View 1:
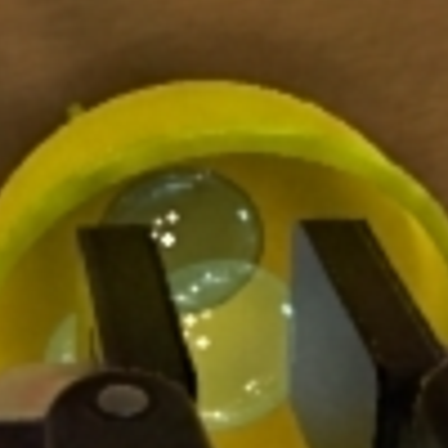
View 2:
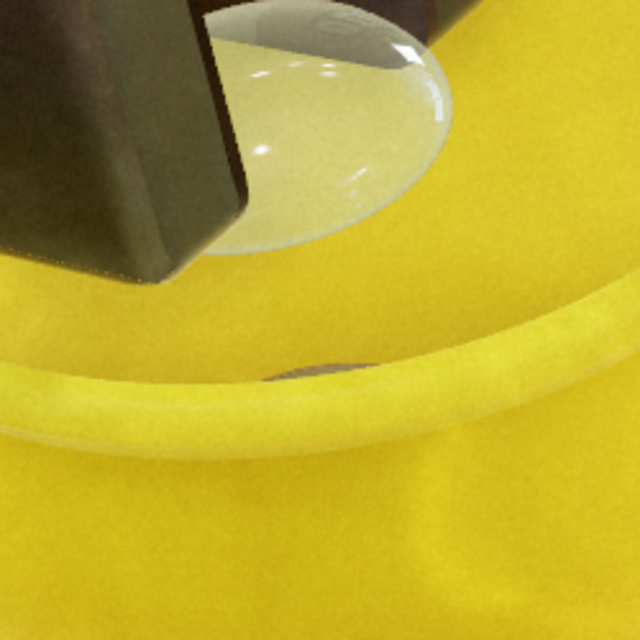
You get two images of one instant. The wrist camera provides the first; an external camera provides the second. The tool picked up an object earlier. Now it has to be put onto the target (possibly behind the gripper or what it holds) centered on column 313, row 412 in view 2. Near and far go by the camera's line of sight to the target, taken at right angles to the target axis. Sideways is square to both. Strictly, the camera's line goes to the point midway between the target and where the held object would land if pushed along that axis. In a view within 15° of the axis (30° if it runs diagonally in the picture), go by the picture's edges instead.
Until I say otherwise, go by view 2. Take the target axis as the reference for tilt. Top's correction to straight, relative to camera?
2° toward the camera.

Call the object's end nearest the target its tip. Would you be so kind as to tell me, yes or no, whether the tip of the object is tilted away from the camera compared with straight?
No

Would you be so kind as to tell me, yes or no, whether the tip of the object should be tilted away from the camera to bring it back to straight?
Yes

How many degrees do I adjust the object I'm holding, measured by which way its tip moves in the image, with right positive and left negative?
-3°

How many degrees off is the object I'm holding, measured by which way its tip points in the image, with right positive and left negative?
3°
